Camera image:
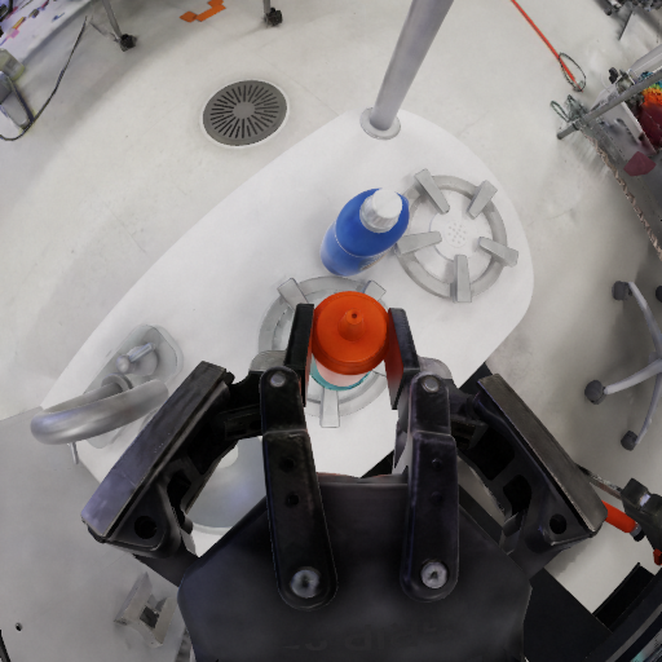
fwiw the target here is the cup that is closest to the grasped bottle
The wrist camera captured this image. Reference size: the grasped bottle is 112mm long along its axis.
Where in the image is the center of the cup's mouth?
(340, 357)

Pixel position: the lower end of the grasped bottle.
(342, 359)

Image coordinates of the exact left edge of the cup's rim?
(306, 357)

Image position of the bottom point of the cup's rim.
(340, 389)

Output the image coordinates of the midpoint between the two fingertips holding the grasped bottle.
(349, 322)

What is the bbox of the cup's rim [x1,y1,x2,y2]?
[307, 324, 372, 389]

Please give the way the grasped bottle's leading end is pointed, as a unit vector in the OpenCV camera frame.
[0.00, 0.22, 0.98]

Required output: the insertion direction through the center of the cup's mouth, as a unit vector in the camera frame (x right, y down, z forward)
[-0.09, -0.04, 0.99]

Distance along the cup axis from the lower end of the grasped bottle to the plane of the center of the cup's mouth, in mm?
Can't tell exactly when looking along the axis: about 9 to 33 mm. A side view would help.

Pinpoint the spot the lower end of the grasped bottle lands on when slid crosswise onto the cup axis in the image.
(342, 359)

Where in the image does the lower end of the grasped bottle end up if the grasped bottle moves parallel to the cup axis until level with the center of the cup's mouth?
(340, 357)

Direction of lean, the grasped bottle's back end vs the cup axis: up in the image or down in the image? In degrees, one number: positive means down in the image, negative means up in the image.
-15

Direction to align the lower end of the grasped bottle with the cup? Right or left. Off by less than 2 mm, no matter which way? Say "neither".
neither

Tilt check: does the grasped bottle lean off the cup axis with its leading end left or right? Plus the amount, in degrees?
Right, 5°

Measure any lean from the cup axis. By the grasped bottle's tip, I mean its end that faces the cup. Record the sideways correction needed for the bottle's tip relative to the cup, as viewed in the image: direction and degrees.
Left, 5°
